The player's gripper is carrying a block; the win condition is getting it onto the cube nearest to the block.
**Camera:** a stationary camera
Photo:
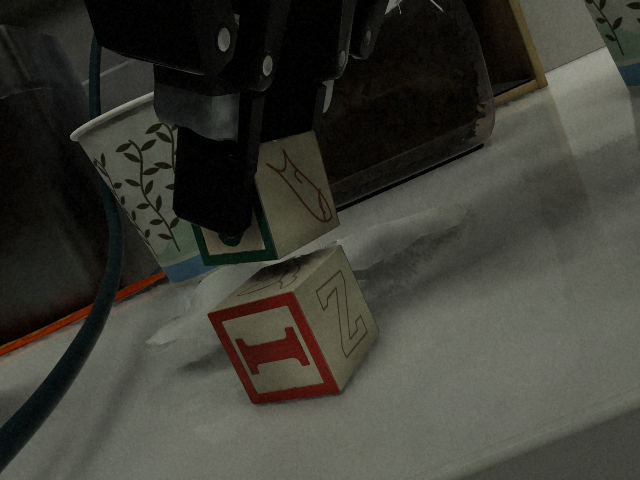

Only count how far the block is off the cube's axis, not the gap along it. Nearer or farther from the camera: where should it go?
nearer
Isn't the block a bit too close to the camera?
No
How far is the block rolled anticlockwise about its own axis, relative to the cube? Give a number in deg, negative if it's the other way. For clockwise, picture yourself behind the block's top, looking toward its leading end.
-8
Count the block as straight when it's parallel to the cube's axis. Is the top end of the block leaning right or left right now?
Right
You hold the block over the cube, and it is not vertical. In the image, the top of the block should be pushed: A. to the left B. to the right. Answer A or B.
A
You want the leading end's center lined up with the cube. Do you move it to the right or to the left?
Left
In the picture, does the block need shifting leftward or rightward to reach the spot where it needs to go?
It needs shifting leftward.
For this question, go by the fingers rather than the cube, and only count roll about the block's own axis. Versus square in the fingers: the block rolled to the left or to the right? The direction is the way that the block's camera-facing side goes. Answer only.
Left
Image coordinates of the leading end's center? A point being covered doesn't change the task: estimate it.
[273, 246]
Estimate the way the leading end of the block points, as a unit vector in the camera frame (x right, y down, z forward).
[0.26, 0.94, 0.20]
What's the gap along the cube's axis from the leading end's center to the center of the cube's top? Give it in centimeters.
0.59 cm
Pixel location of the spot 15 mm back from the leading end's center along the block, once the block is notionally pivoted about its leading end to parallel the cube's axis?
[251, 200]
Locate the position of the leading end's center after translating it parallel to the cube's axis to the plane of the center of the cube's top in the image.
[281, 263]
